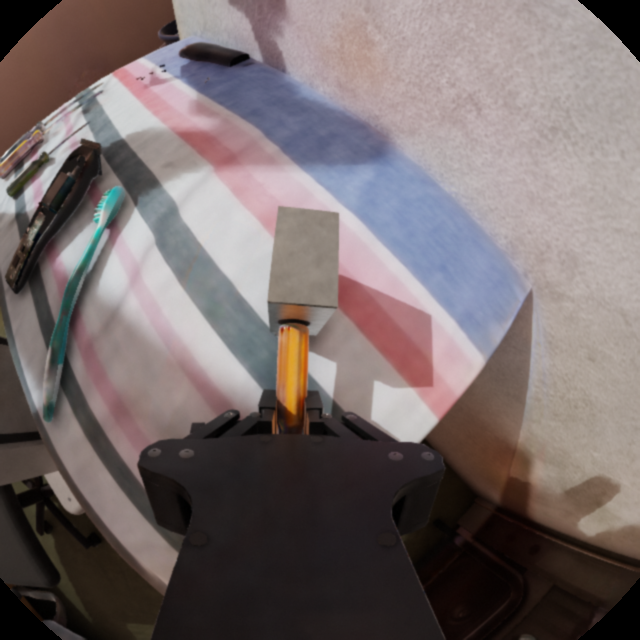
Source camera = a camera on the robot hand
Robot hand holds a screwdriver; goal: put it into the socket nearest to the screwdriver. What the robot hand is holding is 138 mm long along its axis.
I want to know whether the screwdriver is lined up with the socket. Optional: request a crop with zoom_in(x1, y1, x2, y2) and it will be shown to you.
zoom_in(220, 250, 380, 410)
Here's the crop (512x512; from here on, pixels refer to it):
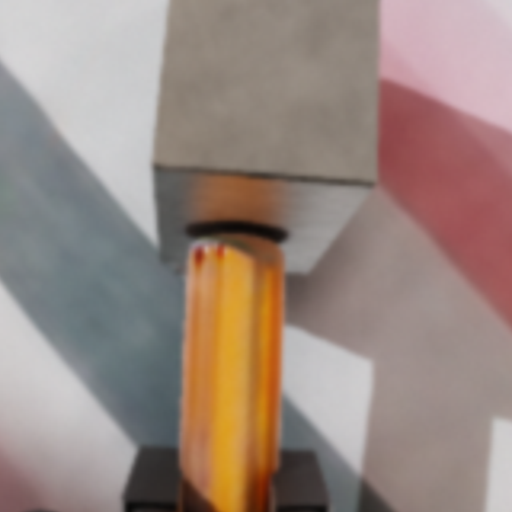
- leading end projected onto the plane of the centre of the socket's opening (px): (237, 229)

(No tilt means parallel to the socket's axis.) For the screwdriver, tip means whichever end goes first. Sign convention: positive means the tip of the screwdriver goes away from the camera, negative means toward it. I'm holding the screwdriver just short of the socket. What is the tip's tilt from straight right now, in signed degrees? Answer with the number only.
-4

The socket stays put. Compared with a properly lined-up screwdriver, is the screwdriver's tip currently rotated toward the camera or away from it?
The tip is rotated 4° toward the camera.
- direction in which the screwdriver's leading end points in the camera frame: [0.03, -0.99, 0.17]
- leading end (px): (237, 235)
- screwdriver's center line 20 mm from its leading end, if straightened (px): (229, 369)
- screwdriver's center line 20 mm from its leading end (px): (232, 369)
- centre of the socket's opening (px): (237, 233)

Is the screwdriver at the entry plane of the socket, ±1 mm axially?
yes

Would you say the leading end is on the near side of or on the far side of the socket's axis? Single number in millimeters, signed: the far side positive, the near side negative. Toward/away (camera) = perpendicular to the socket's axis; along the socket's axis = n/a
-3
